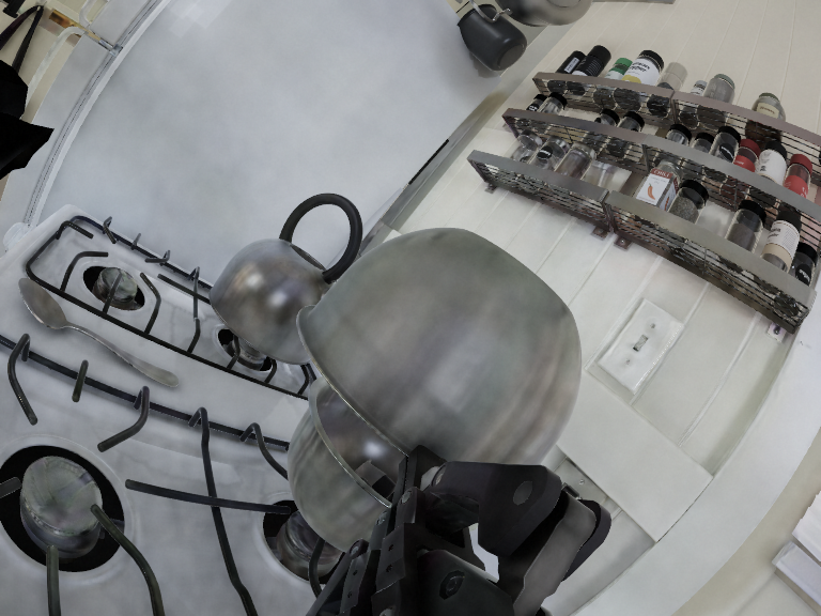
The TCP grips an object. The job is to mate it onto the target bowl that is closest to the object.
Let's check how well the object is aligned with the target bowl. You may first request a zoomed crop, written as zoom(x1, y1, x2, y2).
zoom(120, 126, 610, 616)
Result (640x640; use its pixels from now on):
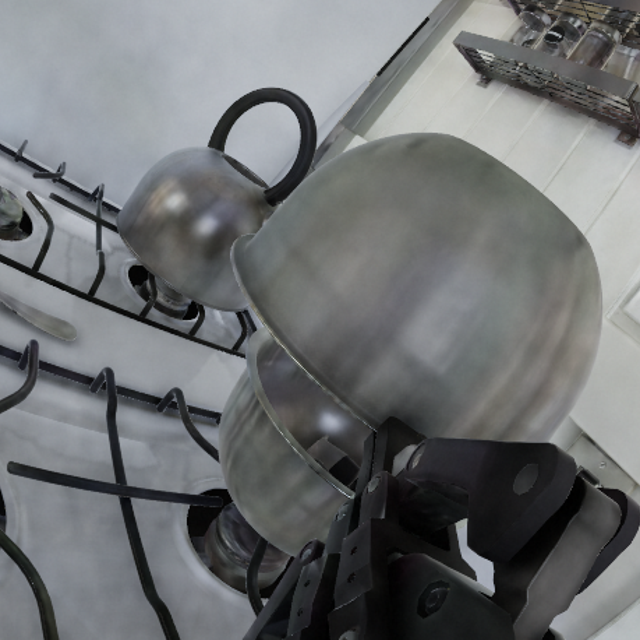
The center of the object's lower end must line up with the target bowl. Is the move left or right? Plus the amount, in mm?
right, 17.1 mm
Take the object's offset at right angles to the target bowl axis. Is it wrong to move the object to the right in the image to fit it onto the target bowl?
No
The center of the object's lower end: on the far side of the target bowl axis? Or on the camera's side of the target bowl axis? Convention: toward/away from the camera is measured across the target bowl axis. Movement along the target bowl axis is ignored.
camera's side
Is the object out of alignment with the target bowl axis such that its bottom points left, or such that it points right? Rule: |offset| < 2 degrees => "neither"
neither
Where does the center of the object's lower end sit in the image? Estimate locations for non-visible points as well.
(390, 351)
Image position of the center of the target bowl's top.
(369, 418)
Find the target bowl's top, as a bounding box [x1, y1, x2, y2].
[247, 324, 476, 531]
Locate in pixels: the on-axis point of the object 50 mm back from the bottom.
(445, 284)
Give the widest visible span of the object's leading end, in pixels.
381 px
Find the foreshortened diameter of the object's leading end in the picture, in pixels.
109 px
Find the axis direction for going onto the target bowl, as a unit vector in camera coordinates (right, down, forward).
[-0.62, 0.78, 0.08]
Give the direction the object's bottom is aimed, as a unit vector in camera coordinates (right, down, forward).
[-0.61, 0.79, 0.08]
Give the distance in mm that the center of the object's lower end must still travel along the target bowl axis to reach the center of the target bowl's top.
44.6 mm
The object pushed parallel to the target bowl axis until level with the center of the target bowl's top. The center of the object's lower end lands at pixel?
(344, 405)
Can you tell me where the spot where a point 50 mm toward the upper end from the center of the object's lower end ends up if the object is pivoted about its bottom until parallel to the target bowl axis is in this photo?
(446, 285)
